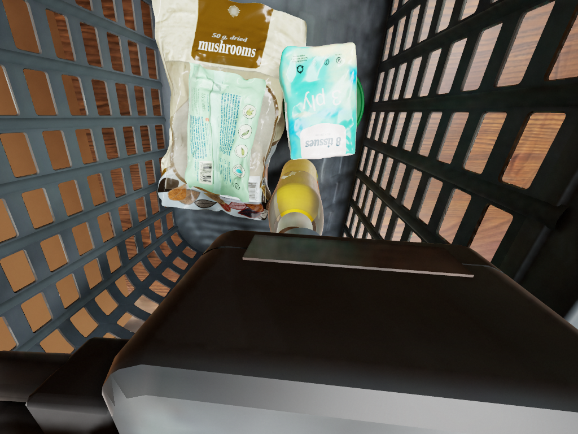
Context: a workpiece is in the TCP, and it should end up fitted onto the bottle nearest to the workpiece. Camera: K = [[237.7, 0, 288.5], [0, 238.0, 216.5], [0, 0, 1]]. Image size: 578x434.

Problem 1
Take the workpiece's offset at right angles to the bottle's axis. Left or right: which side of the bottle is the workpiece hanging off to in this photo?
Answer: right

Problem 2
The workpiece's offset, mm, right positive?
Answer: 5.1 mm

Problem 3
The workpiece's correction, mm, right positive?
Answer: -5.1 mm

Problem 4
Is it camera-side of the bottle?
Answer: Yes.

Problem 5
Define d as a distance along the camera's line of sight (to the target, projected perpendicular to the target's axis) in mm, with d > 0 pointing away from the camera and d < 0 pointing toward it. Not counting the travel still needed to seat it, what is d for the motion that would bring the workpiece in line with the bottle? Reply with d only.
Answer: 2.5
